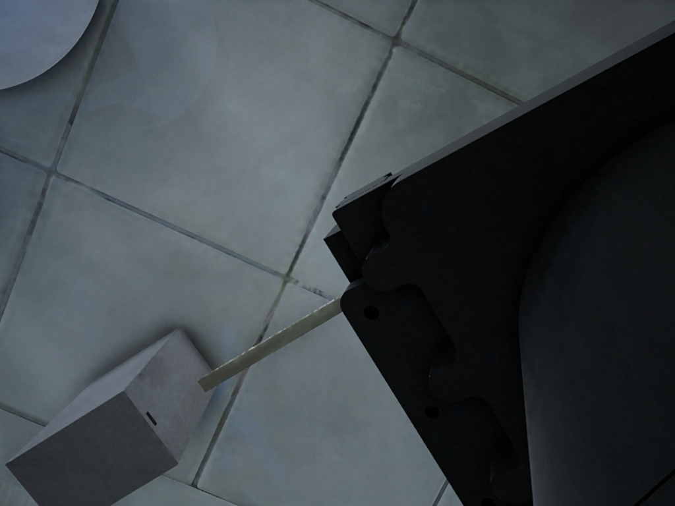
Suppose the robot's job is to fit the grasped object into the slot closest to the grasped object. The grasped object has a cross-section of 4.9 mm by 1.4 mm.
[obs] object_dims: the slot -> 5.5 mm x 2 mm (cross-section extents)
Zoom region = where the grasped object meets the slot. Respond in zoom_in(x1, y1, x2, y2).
zoom_in(100, 300, 280, 480)
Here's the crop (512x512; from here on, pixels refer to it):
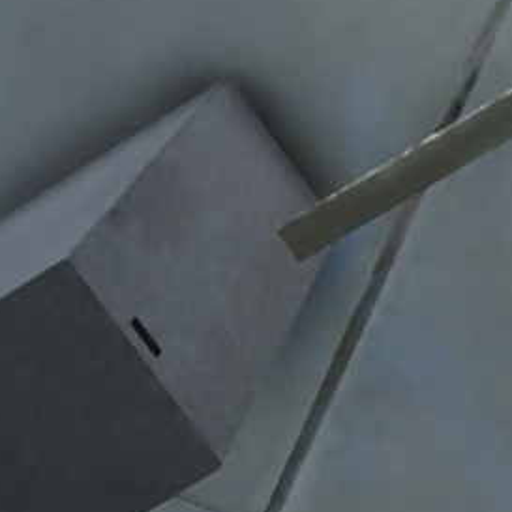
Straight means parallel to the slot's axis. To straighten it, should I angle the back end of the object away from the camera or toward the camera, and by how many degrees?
Toward the camera, 2 degrees
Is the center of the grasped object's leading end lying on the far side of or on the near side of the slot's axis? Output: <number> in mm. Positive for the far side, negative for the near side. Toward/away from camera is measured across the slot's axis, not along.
-1.9
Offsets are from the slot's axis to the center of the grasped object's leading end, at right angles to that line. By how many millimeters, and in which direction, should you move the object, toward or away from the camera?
1.9 mm away from the camera
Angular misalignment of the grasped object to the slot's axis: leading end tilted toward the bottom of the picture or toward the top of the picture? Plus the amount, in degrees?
Up, 1°
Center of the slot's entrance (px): (146, 337)
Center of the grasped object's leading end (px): (289, 244)
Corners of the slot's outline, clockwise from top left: (135, 315), (162, 351), (157, 359), (129, 323)
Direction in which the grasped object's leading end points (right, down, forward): [-0.86, 0.51, 0.05]
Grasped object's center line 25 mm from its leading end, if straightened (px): (466, 135)
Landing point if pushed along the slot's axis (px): (136, 338)
